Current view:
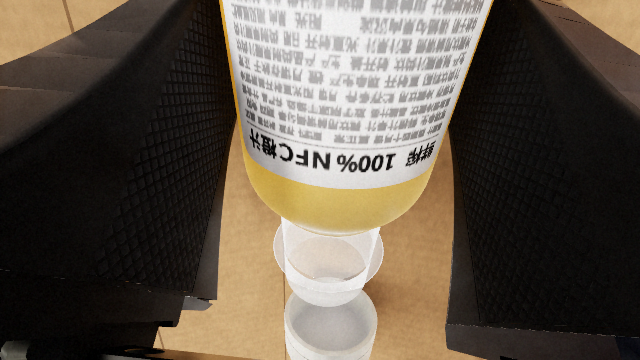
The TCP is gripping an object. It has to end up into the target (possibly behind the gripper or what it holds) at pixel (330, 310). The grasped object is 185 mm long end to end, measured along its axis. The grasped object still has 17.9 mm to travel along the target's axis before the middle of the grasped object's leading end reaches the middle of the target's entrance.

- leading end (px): [326, 267]
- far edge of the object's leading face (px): [329, 236]
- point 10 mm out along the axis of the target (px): [332, 293]
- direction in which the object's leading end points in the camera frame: [-0.04, 0.80, 0.60]
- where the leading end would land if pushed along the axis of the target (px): [323, 298]
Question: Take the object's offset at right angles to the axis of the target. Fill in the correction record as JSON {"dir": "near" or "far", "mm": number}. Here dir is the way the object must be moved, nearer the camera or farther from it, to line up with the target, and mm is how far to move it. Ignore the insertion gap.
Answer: {"dir": "near", "mm": 5.8}
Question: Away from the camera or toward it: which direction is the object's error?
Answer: Away from the camera.
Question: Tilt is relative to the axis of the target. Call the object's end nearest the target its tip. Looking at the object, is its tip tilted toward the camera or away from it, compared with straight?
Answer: away
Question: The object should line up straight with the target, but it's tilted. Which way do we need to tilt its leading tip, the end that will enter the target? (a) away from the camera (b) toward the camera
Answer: b
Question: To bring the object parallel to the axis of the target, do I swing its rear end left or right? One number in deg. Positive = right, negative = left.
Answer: -1
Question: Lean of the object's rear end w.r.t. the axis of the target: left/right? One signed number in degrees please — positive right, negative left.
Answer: 1
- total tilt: 14°
